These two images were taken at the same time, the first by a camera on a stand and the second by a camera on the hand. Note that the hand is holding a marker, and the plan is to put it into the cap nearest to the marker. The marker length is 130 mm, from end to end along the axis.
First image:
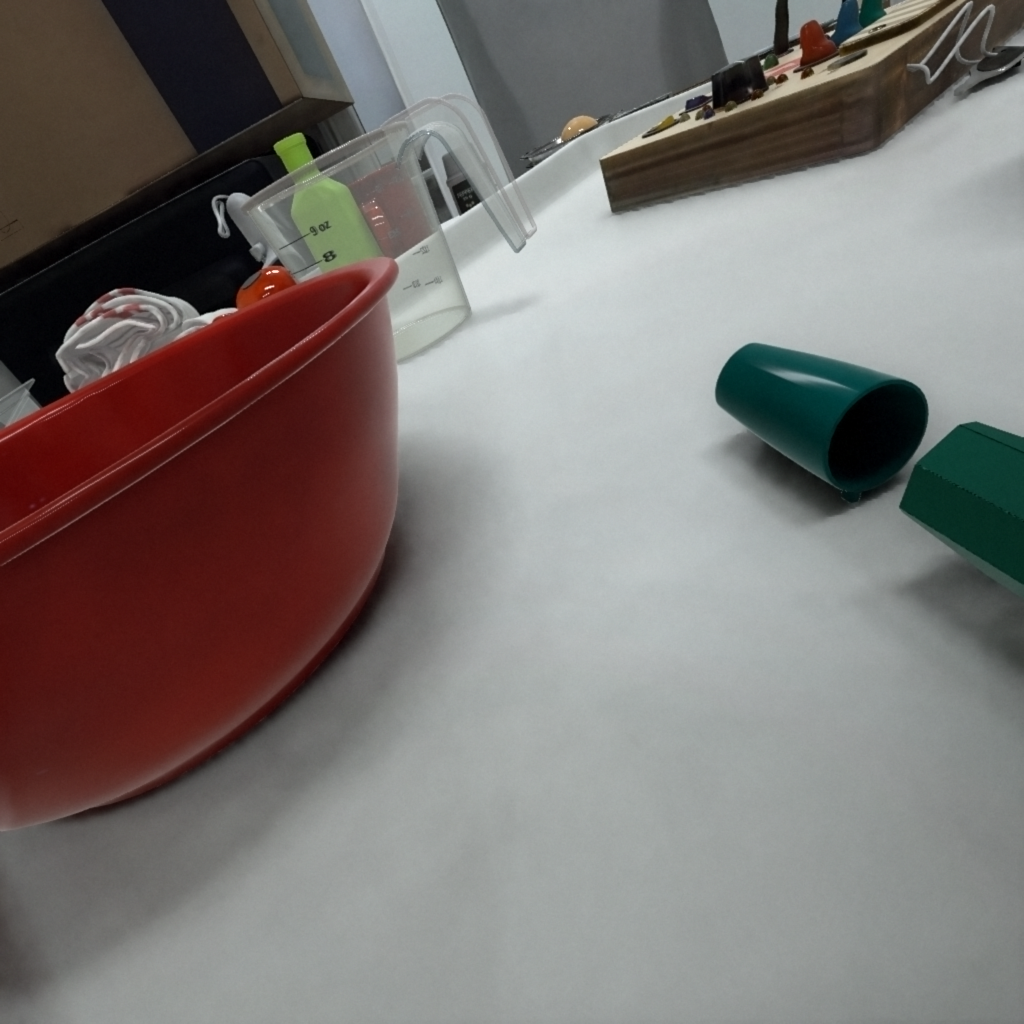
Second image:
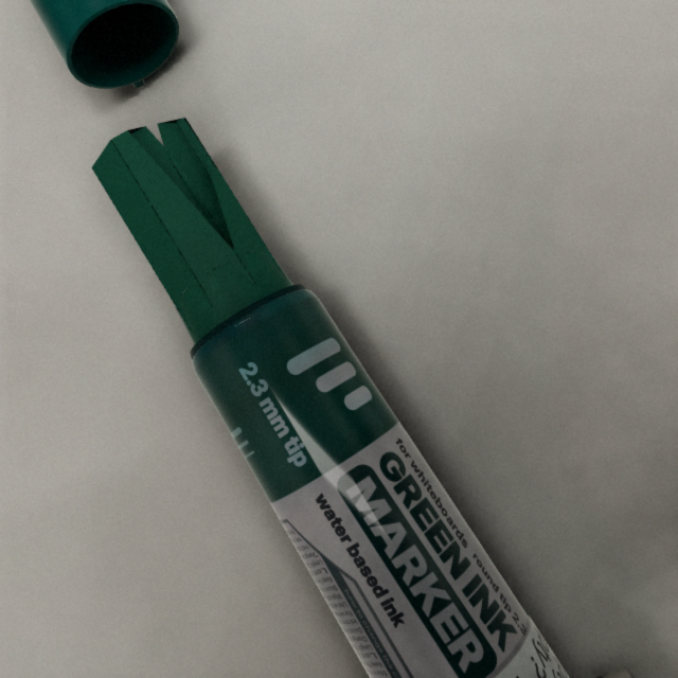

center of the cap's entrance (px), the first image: (875, 438)
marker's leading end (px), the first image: (956, 475)
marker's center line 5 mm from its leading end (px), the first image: (995, 495)
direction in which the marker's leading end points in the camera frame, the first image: [-0.26, -0.51, 0.82]
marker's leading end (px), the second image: (143, 150)
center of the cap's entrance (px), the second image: (124, 47)
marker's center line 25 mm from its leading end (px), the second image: (235, 298)
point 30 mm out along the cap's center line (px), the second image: (222, 211)
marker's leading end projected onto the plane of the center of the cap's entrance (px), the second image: (86, 52)
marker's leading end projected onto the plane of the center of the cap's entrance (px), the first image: (849, 427)
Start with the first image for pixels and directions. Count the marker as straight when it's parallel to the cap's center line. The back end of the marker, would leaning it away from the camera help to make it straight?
No
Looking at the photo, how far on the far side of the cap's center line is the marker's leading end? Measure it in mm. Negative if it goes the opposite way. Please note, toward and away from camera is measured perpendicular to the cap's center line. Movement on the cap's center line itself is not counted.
-6.0
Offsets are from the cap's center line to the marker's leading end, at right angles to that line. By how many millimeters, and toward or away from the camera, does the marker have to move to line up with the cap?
6.0 mm away from the camera.
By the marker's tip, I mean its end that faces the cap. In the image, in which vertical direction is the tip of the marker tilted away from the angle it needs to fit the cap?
Up
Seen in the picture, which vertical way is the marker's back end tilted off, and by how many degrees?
Down, 2°
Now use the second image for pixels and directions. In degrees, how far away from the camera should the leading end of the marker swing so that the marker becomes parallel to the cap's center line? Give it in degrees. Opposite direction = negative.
3
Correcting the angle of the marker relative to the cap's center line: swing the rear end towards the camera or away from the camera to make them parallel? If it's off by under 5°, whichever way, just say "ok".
ok
